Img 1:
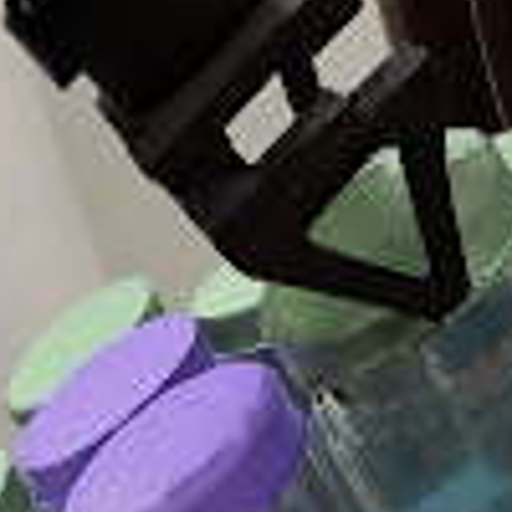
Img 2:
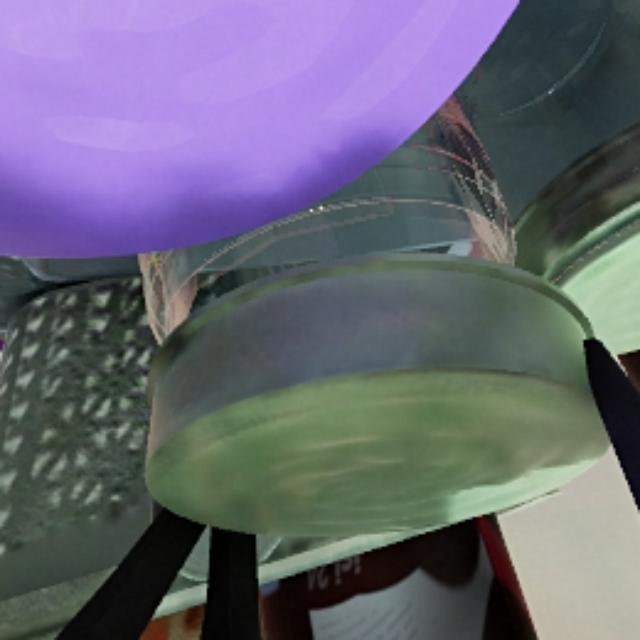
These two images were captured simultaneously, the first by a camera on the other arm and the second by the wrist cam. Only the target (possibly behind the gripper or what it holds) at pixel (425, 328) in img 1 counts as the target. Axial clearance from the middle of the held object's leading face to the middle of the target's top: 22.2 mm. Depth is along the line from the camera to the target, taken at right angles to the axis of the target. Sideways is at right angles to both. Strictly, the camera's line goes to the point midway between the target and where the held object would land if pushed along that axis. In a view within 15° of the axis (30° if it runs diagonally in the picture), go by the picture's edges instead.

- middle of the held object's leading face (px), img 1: (401, 269)
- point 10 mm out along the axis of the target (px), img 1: (415, 302)
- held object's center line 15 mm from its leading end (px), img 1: (377, 236)
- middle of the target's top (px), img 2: (347, 320)
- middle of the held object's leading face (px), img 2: (375, 400)
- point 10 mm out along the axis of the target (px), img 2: (356, 355)
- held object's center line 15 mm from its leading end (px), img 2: (383, 464)
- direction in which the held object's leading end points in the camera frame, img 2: [-0.10, -0.80, 0.59]
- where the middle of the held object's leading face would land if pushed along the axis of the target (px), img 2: (352, 317)
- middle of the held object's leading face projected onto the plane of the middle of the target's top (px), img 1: (424, 326)
